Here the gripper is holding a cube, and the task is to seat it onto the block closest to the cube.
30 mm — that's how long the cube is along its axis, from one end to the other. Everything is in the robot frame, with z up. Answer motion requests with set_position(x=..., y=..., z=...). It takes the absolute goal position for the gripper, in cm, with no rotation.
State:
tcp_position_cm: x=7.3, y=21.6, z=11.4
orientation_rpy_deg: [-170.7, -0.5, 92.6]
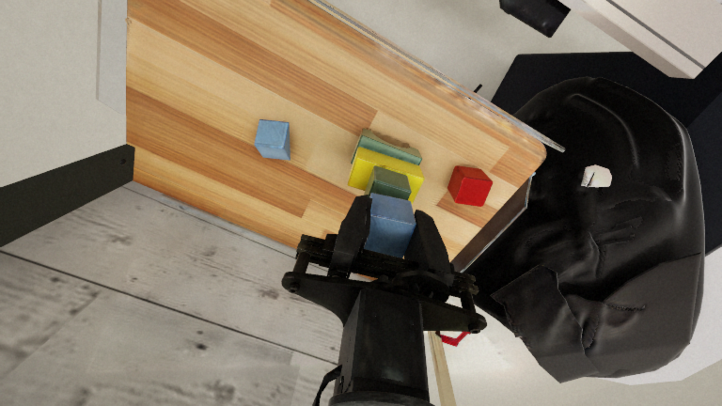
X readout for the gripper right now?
7.3 cm
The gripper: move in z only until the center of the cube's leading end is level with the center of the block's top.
set_position(x=7.3, y=21.6, z=10.6)
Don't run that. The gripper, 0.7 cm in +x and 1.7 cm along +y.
set_position(x=8.0, y=23.3, z=11.4)
